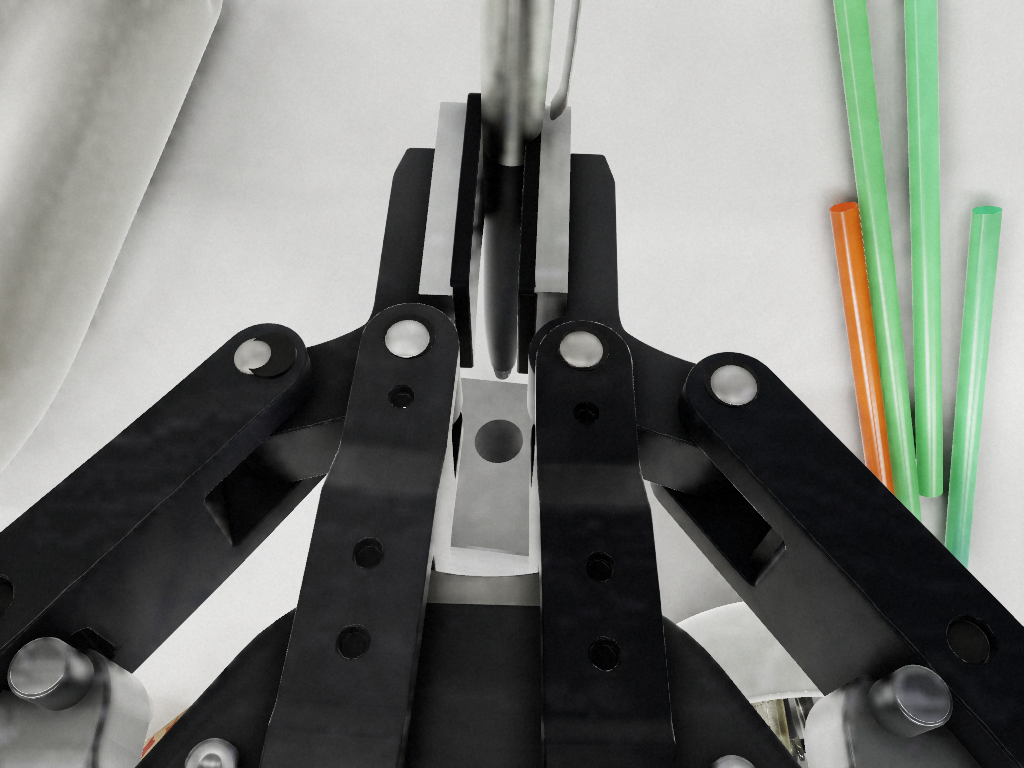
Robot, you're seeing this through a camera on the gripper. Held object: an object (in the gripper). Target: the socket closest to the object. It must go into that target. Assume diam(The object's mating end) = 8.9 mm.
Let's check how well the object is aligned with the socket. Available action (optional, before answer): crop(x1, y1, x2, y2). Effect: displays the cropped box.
crop(370, 280, 580, 490)
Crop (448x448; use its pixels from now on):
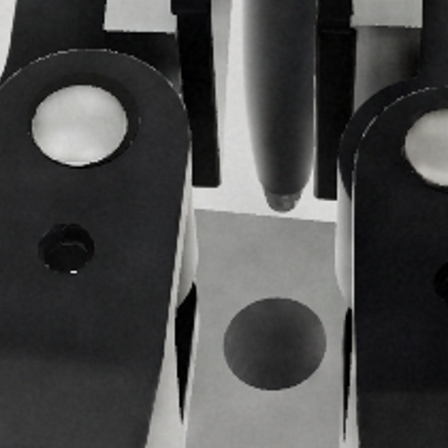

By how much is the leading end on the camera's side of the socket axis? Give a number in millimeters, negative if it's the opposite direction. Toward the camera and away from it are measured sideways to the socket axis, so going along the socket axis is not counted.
-6

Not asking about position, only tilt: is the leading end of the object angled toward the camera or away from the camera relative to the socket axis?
Away

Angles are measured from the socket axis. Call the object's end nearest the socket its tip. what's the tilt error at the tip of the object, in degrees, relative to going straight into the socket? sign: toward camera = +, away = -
-5°

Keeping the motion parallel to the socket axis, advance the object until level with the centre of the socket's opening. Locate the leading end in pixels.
(297,295)

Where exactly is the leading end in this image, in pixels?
(282,200)

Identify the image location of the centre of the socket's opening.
(274,343)

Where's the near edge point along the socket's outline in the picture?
(282,389)

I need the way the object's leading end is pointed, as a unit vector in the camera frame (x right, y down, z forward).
[-0.03, 0.45, 0.89]

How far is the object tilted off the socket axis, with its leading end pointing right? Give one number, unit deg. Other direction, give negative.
-5

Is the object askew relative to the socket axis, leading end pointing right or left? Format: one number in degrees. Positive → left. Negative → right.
5
